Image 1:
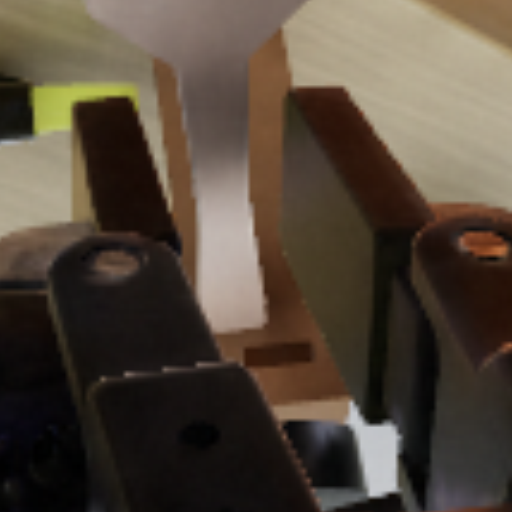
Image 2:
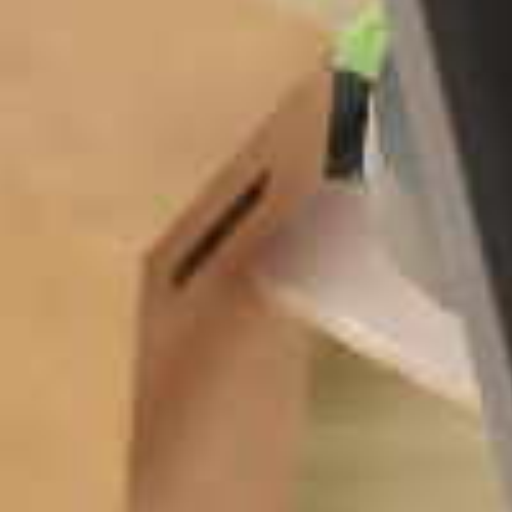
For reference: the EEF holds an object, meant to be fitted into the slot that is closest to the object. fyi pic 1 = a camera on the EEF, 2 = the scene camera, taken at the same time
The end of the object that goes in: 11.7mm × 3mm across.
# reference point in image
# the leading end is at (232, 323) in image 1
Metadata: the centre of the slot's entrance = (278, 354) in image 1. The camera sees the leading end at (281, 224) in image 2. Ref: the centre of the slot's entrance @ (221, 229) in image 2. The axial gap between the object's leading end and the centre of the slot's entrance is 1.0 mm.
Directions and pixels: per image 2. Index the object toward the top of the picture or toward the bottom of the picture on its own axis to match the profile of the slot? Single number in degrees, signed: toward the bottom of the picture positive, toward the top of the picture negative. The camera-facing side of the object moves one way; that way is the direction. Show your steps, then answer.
Across its leading end, its midline runs from (240, 271) to (322, 178)
Matched to the slot, that would run from (240, 271) to (322, 178)
So it's rolled about 0°
Answer: 0

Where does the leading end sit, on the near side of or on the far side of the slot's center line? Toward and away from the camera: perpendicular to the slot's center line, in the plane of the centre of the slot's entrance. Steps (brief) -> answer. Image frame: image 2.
Image 2: leading end at (281, 224), slot at (221, 229)
Image 1: leading end at (232, 323), slot at (278, 354)
Let g be the gap along the axis, d the offset away from image 2's camera, and s the offset downward in image 2
s ≈ -2.6 mm
In image 2 it looks 3.7 mm out along the axis: 0.95 g + 0.31 d = 3.7
In image 1 it looks -7.8 mm across the axis (right is positive): -0.68 d + 0.73 s = -7.8
Solving: g = 1.1 mm, d = 8.7 mm
Answer: far side

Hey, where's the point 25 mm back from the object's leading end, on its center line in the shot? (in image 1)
(228, 277)

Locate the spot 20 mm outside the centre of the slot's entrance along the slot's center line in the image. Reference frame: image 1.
(279, 320)

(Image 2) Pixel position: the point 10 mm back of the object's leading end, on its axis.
(391, 288)

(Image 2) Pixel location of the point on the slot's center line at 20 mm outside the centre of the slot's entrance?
(443, 361)

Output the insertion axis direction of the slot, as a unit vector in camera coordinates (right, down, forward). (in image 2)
[-0.81, -0.49, 0.32]

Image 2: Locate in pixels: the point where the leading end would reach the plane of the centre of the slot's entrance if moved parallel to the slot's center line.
(270, 217)

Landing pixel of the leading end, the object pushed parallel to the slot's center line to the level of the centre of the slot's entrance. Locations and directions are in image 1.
(232, 324)
